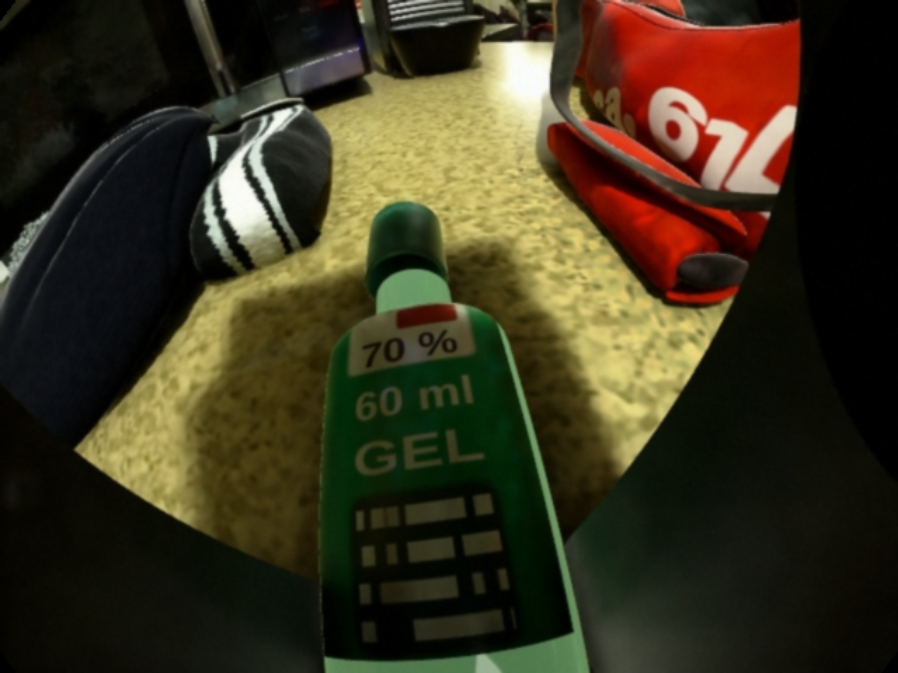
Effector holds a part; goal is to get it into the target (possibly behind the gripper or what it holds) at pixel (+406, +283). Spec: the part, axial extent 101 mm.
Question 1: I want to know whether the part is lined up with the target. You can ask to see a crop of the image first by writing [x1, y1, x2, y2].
[260, 230, 620, 590]
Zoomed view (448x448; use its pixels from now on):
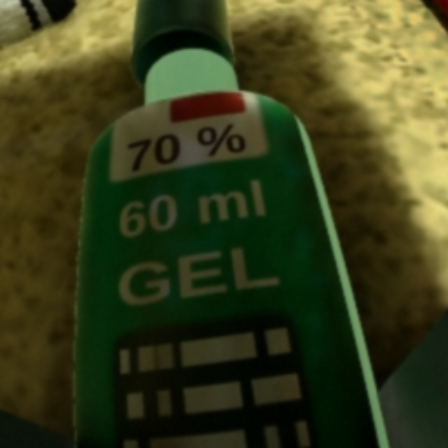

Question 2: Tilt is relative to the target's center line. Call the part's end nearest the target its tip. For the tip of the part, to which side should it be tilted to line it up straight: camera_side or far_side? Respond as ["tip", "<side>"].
["tip", "camera_side"]

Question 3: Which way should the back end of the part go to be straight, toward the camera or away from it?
Away from the camera, by 3.1°.

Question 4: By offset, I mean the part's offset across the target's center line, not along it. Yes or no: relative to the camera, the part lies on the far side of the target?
Yes

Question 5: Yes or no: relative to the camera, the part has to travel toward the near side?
Yes

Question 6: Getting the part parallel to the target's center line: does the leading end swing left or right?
right

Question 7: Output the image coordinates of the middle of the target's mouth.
[182, 66]

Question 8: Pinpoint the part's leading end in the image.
[191, 85]

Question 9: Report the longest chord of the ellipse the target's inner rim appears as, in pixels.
93 px

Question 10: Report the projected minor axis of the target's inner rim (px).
69 px

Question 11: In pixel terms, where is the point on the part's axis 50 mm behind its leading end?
[214, 320]

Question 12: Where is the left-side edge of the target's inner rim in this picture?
[135, 68]

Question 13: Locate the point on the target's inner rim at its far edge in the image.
[183, 99]

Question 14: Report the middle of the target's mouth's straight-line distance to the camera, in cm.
10.0 cm

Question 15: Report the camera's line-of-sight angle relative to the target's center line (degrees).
42.2°

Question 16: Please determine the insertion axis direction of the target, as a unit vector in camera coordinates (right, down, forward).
[-0.09, -0.77, 0.63]

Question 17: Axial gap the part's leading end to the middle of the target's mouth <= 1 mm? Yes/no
no

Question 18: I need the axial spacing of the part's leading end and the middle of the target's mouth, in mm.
4.8 mm

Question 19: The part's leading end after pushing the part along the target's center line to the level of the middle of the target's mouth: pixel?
[190, 69]

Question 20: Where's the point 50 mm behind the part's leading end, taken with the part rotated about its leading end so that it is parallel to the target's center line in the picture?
[204, 327]
